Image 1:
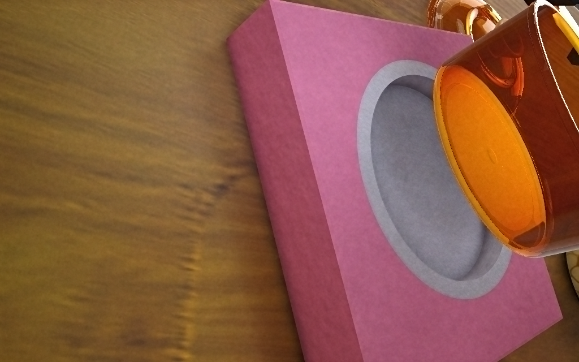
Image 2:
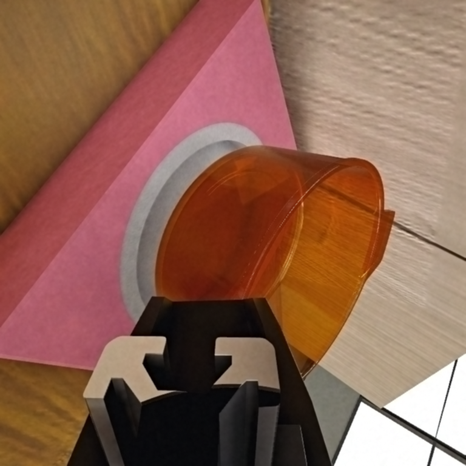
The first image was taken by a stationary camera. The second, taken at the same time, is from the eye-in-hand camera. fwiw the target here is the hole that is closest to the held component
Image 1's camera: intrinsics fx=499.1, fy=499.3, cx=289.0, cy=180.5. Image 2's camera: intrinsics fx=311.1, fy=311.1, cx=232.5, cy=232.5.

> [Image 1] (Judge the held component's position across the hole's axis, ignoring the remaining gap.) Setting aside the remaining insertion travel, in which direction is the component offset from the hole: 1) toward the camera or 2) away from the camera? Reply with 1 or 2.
2
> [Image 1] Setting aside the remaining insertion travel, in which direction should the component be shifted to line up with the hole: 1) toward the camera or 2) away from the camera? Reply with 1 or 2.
1
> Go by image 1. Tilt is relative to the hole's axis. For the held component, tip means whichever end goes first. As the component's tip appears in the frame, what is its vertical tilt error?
Tip tilted down
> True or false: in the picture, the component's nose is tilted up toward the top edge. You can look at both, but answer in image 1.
False
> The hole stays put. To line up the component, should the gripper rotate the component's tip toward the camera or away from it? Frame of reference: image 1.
Rotate the tip 8° away from the camera.
